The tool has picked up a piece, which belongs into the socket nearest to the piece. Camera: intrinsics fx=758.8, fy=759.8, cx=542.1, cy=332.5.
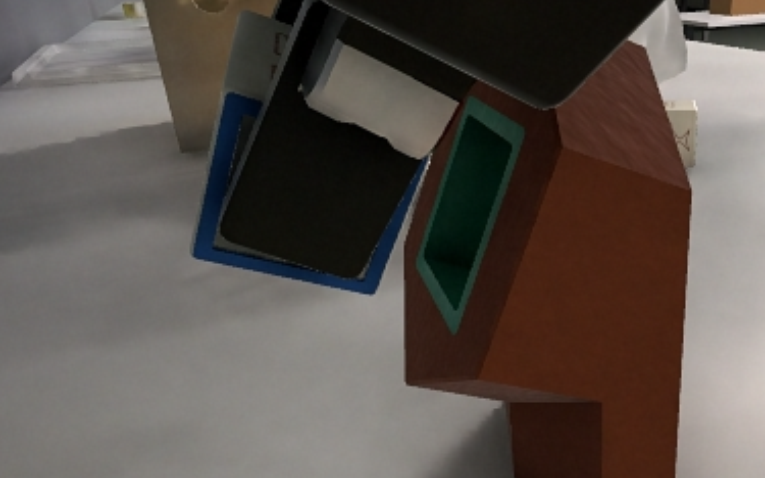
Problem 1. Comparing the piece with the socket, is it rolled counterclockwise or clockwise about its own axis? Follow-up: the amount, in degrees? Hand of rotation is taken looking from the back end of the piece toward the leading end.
17.8° clockwise
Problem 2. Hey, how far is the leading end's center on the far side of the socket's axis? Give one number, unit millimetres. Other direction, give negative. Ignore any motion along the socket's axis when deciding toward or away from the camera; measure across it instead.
-3.3
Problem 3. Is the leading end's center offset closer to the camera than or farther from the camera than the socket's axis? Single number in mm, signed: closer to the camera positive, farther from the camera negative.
+3.3
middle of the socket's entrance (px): (462, 207)
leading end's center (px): (397, 181)
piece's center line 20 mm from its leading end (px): (280, 148)
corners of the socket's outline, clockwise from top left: (467, 113), (513, 145), (456, 313), (422, 255)
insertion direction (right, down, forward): [0.88, 0.19, 0.43]
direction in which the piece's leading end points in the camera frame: [0.89, 0.18, 0.43]
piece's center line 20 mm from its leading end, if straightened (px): (280, 147)
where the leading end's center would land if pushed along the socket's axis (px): (469, 202)
